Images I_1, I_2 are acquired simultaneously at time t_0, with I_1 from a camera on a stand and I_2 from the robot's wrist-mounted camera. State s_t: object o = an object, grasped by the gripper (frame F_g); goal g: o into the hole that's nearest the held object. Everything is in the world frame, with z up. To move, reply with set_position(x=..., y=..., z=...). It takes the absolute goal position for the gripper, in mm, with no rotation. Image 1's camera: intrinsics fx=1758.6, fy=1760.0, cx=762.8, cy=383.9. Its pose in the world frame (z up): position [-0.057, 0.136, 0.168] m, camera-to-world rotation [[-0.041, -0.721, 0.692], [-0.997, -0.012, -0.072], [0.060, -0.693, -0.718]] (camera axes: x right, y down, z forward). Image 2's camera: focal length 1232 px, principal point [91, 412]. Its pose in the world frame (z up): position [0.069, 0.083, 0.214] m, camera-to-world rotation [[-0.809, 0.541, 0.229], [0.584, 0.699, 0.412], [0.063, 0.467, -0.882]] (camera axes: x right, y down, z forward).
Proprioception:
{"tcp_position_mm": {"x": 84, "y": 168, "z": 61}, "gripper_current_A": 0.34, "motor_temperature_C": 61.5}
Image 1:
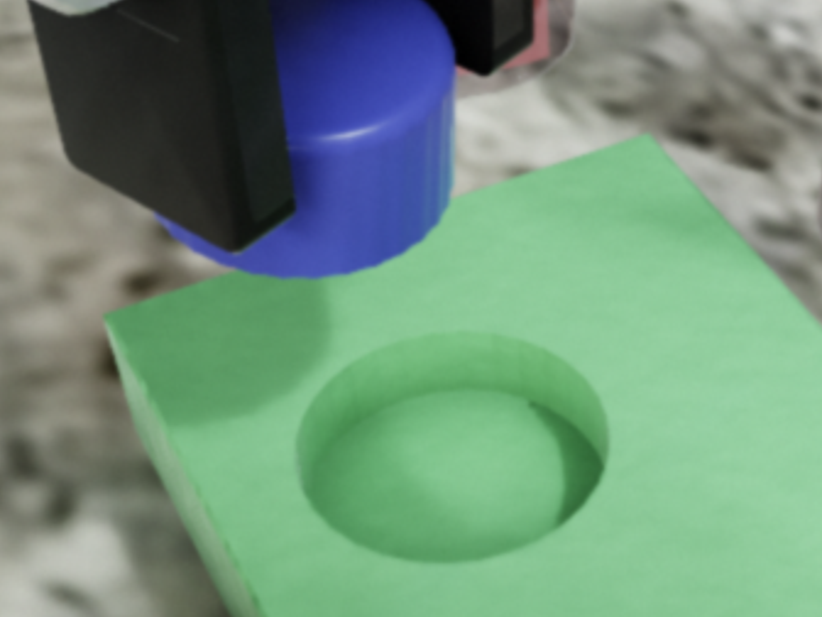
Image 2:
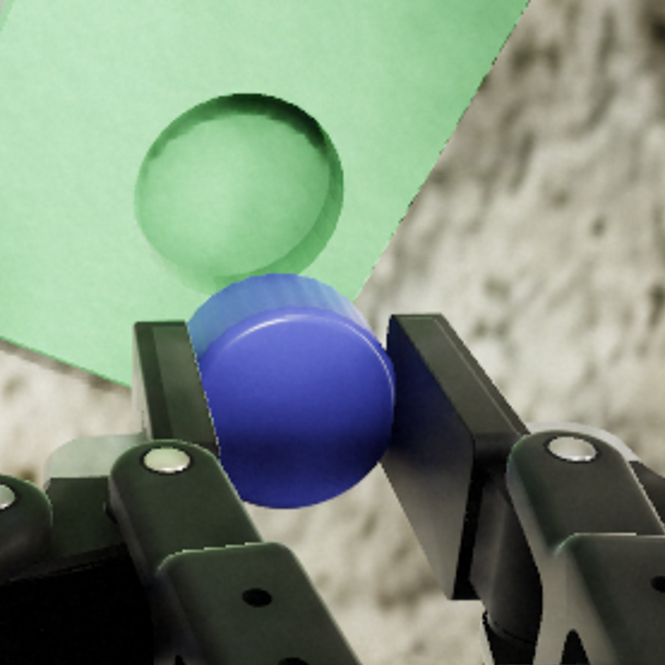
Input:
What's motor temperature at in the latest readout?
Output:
61.5 C
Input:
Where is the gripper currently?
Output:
{"x": 84, "y": 168, "z": 61}
